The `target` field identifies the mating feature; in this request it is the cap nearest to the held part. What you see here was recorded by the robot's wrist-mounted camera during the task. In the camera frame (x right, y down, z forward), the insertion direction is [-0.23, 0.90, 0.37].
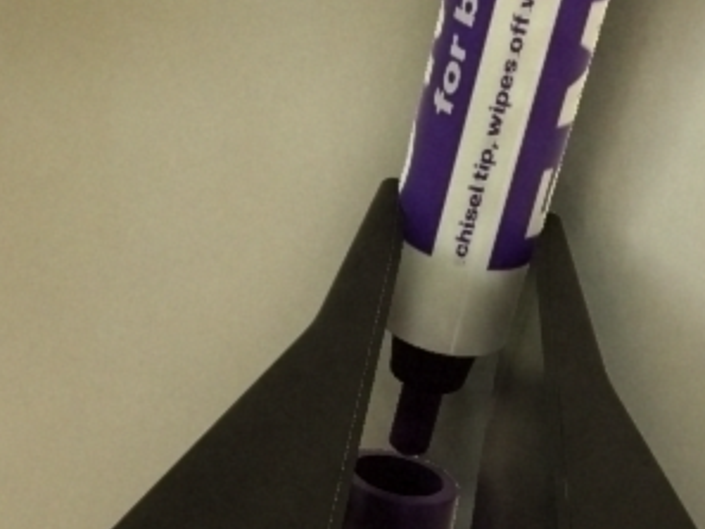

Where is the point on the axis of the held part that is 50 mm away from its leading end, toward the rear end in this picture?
[507, 67]
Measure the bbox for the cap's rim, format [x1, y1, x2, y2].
[352, 454, 442, 496]
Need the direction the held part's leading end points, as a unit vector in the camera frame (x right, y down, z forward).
[-0.23, 0.82, 0.52]
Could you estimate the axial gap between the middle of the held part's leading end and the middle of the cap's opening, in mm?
1.2 mm
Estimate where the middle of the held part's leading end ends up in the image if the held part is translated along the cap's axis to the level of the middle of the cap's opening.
[403, 465]
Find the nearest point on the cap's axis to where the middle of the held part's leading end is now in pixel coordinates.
[400, 466]
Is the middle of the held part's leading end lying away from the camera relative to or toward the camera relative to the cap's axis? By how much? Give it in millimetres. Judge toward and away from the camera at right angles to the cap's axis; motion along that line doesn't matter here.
away, 3.3 mm
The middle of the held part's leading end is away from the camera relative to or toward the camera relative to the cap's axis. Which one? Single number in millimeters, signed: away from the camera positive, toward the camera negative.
3.3
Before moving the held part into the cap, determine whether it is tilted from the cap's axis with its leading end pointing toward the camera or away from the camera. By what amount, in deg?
away, 10°
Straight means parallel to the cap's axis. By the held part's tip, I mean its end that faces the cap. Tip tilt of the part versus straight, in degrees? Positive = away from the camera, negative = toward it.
+10°
